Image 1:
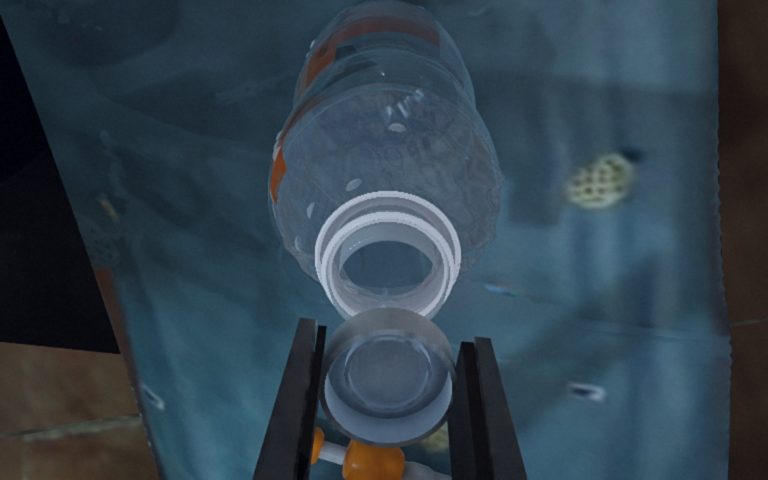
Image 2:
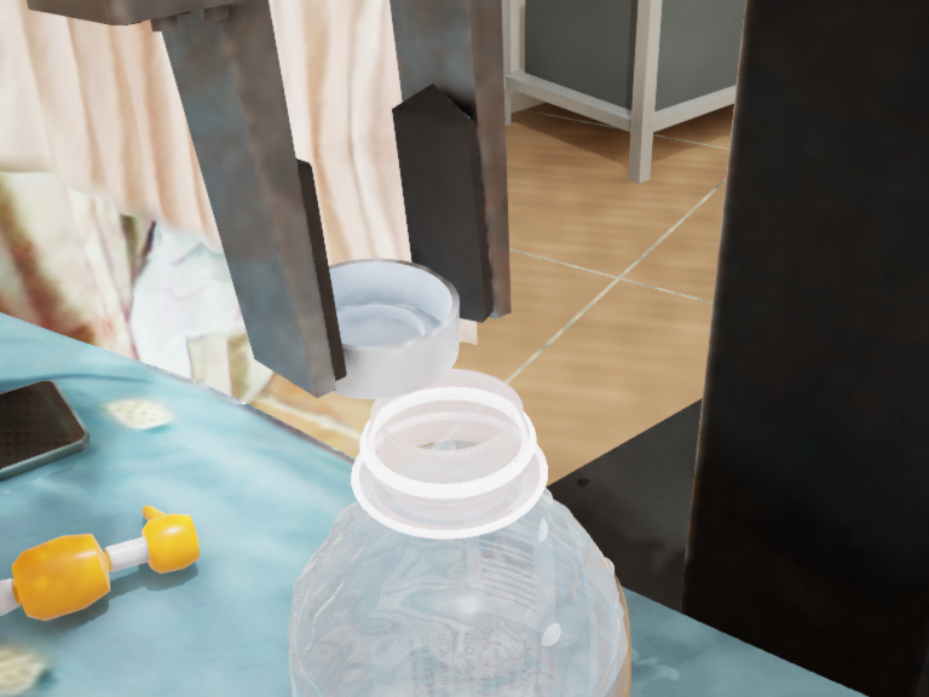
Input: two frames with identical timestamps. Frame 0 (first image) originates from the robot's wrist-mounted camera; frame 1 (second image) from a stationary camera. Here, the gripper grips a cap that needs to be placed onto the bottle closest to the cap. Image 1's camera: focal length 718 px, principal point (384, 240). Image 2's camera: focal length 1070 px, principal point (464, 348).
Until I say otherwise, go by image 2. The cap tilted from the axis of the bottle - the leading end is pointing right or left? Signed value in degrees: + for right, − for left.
-2
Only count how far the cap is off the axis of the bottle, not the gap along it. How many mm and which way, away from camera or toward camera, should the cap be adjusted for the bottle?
15.2 mm toward the camera.
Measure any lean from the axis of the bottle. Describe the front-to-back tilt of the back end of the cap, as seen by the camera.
Leaning toward the camera
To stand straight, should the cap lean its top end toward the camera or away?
away
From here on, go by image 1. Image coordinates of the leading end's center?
(387, 364)
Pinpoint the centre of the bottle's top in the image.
(388, 286)
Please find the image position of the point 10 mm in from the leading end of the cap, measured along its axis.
(388, 385)
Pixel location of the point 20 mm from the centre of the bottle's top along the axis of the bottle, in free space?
(388, 329)
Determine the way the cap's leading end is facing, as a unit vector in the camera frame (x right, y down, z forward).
[0.00, -0.37, 0.93]
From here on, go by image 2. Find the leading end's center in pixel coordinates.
(375, 351)
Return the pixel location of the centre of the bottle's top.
(446, 410)
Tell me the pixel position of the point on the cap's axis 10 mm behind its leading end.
(373, 310)
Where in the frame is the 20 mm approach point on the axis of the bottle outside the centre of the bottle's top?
(442, 322)
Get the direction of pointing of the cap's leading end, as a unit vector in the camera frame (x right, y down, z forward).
[-0.02, 0.82, 0.57]
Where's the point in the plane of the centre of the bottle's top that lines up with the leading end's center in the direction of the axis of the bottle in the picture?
(377, 372)
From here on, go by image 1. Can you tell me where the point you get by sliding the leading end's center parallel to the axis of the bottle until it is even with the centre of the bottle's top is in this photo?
(387, 352)
